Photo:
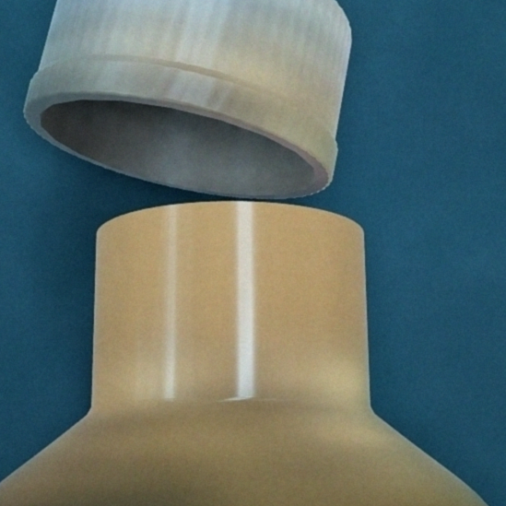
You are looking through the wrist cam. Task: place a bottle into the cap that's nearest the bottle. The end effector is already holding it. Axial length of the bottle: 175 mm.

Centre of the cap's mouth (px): [177, 152]
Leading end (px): [230, 238]

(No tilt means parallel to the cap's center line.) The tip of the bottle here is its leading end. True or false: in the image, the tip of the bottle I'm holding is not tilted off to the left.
False

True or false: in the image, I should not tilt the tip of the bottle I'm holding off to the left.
True

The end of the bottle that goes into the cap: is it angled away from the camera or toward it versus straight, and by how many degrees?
Away from the camera, 4°

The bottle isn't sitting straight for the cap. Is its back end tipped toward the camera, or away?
Toward
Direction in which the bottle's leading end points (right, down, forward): [0.00, -0.97, 0.23]
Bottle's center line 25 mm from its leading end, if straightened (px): [190, 432]

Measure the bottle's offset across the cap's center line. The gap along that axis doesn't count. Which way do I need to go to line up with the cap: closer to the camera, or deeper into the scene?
Deeper into the scene.

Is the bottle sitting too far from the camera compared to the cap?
No
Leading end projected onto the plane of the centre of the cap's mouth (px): [245, 162]
